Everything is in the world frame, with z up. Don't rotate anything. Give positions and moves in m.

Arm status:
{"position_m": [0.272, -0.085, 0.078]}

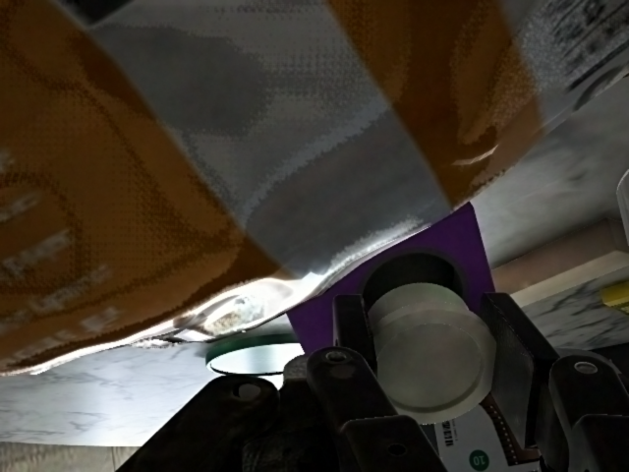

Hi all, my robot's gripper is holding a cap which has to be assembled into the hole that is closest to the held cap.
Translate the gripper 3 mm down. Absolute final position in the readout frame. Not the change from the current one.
[0.272, -0.085, 0.075]
